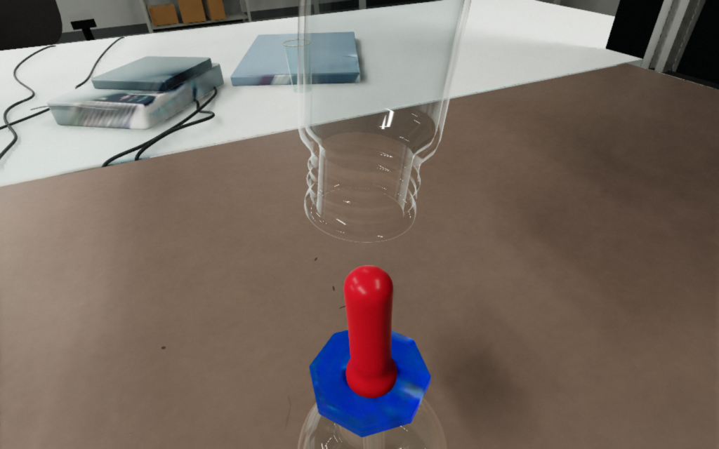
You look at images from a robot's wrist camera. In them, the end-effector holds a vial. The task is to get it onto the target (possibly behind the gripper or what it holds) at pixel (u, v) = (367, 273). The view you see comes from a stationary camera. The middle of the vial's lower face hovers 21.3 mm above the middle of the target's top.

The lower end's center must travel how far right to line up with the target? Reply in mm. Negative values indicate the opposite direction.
+1
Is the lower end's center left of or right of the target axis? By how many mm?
Left, 1 mm
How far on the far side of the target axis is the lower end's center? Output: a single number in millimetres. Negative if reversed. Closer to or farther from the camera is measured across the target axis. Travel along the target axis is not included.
-4
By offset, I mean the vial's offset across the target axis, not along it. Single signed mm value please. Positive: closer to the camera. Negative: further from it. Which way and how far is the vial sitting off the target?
4
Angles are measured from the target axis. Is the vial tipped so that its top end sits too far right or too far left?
right
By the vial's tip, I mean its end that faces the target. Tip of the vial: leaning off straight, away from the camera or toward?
Toward
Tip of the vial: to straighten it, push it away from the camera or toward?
Away
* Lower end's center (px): (359, 211)
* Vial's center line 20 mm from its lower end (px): (370, 120)
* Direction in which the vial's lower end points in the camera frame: [-0.09, 0.82, 0.57]
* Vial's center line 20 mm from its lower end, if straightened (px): (355, 121)
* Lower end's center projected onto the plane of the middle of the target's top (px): (363, 283)
